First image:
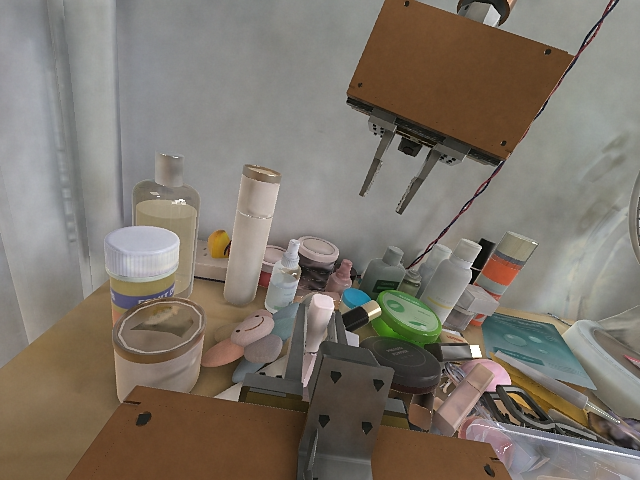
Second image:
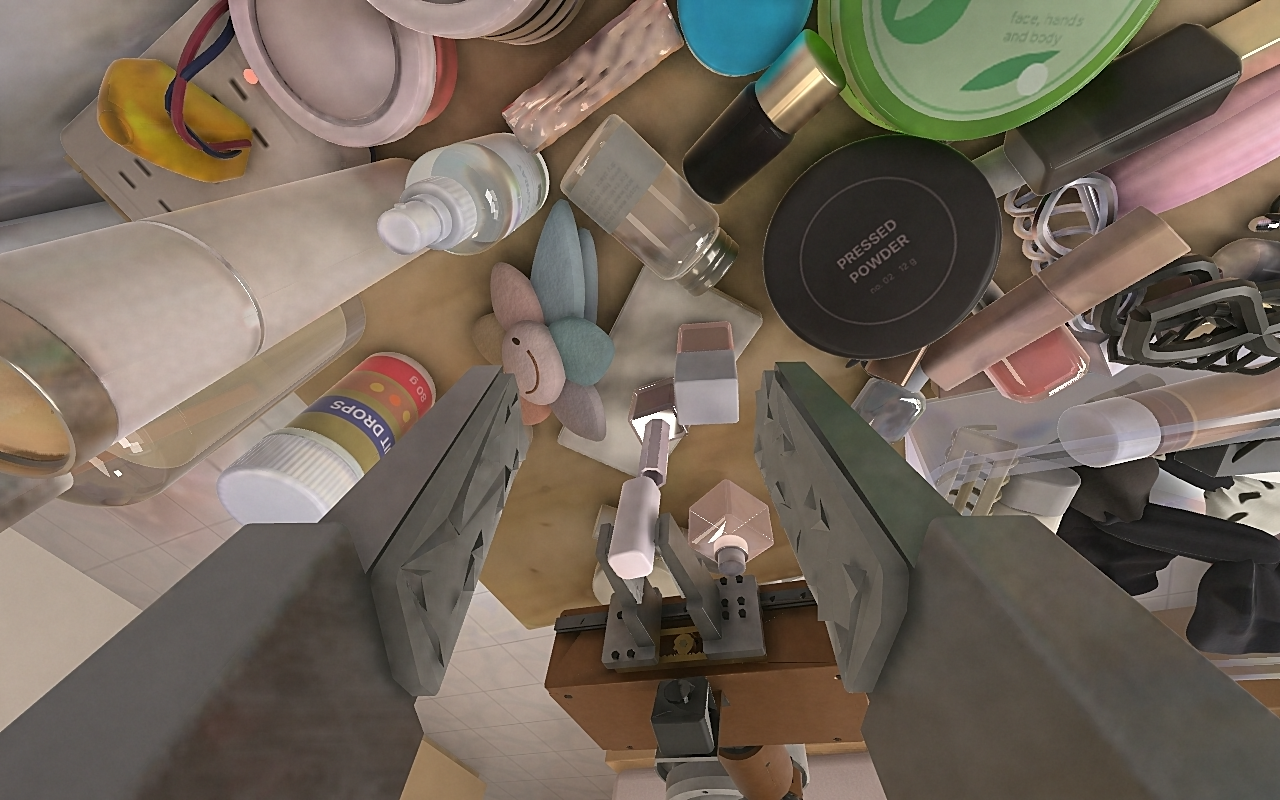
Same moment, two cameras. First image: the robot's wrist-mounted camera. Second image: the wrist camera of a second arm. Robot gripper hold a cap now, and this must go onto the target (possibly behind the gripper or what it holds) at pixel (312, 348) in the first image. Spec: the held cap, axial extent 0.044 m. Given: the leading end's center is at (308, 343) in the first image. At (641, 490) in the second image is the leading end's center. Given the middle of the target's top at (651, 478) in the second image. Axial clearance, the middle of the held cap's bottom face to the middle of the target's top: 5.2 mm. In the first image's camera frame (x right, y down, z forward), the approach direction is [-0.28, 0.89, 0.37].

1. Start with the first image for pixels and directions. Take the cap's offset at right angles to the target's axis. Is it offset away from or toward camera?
Toward

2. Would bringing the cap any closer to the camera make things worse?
Yes

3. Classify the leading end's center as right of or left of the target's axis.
Left

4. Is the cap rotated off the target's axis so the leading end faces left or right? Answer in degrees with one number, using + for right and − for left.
0
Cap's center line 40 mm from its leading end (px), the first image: (322, 304)
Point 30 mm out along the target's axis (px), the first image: (323, 320)
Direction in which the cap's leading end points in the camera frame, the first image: [-0.28, 0.89, 0.36]
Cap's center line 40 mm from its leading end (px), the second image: (630, 559)
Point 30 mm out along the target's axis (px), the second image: (645, 526)
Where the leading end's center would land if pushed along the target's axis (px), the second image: (642, 482)
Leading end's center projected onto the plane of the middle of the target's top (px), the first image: (306, 348)

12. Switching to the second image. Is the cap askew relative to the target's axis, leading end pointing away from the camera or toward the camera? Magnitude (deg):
Away, 1 degree
